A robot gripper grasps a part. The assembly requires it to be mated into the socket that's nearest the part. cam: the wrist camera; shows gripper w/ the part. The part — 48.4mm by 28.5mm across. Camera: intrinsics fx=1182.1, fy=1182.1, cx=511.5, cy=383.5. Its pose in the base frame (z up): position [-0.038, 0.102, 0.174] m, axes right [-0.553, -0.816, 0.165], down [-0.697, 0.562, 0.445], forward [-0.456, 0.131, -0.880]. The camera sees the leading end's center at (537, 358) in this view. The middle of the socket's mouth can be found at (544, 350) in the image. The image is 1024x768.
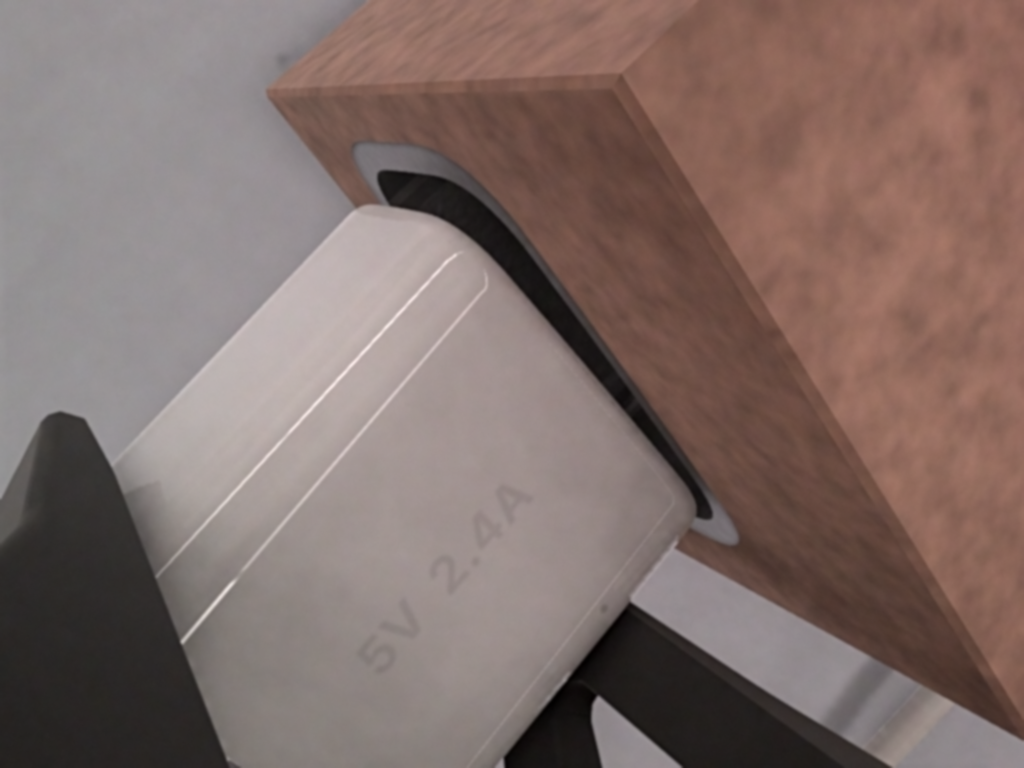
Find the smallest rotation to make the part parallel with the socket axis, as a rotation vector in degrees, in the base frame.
[-1, 1, -3]

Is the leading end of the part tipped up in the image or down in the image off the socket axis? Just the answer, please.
Up

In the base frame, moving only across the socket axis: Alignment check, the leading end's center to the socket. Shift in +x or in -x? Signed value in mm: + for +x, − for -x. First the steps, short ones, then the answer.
Move down in the image ≈ 0.0 mm, along [-0.88, -0.18, 0.43]
Move away from the camera ≈ 2.9 mm, along [-0.47, 0.34, -0.82]
x: 0.0 × -0.88 + 2.9 × -0.47 = -1.4 mm
So: -1.4

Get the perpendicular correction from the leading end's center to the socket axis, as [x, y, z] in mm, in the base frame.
[-1.3, 1.0, -2.4]

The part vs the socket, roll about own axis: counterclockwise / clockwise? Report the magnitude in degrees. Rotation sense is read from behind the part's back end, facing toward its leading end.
Clockwise, 1 degree

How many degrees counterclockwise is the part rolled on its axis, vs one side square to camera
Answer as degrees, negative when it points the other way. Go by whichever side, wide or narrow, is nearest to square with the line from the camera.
-30

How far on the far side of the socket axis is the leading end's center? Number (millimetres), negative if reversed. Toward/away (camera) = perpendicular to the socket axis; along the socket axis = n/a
-2.9

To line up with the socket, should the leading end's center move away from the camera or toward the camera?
Away

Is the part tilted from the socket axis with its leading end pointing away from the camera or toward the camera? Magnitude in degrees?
Toward, 1 degree
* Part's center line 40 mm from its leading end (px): (286, 643)
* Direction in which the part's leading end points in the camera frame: [0.65, -0.74, 0.20]
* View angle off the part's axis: 77 degrees
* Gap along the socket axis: 2.0 mm
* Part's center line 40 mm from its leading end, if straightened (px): (267, 626)
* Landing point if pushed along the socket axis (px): (549, 345)
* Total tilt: 4 degrees
